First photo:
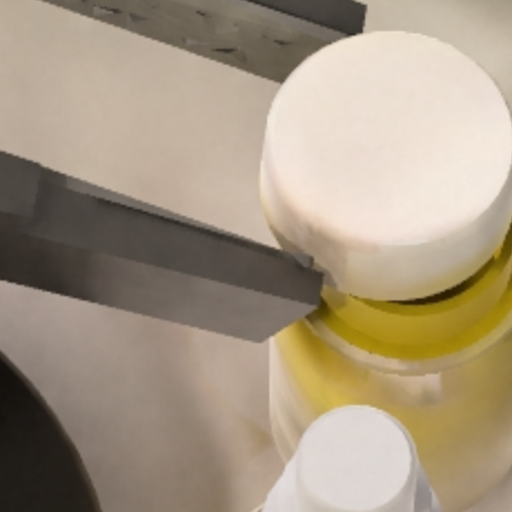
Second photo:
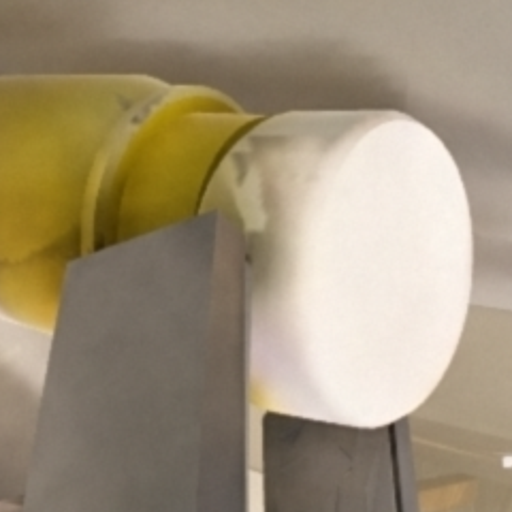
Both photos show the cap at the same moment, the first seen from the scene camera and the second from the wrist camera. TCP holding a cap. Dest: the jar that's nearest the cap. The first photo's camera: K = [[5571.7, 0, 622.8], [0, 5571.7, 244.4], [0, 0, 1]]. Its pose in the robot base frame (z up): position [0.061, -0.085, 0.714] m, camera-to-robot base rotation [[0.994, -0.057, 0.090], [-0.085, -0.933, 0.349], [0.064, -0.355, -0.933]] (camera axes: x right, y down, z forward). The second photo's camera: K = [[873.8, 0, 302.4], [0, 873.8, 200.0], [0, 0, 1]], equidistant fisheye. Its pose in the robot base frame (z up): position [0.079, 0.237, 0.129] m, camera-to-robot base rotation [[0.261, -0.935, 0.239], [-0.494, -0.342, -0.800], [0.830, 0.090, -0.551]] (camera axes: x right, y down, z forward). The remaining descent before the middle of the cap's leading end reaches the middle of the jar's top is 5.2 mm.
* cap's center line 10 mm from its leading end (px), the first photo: [392, 153]
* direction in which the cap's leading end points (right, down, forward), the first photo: [-0.09, 0.45, 0.89]
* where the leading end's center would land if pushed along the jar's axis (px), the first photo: [386, 206]
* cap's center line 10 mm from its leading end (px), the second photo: [370, 268]
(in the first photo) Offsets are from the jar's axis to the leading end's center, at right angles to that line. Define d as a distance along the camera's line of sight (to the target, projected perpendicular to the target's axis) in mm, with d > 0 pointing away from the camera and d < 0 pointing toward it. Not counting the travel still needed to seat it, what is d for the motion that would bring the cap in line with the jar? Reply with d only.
-1
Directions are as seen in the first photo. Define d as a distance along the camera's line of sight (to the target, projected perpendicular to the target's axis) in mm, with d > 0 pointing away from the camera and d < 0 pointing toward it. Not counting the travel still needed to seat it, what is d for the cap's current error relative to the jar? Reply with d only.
1
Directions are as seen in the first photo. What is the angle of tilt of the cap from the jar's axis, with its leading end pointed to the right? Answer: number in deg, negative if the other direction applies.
-1
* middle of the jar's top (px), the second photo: [267, 232]
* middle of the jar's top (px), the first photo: [413, 217]
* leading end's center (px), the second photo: [291, 261]
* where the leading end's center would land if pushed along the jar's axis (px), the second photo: [251, 255]
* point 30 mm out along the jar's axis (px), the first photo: [421, 126]
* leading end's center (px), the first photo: [387, 190]
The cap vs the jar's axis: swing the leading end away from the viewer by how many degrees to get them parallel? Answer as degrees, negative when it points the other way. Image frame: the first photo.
6
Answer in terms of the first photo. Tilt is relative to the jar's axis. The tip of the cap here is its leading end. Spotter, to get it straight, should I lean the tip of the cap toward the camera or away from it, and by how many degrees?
Away from the camera, 6°
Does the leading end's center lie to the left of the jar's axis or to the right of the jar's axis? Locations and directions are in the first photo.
left
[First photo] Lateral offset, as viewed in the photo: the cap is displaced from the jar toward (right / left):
Left
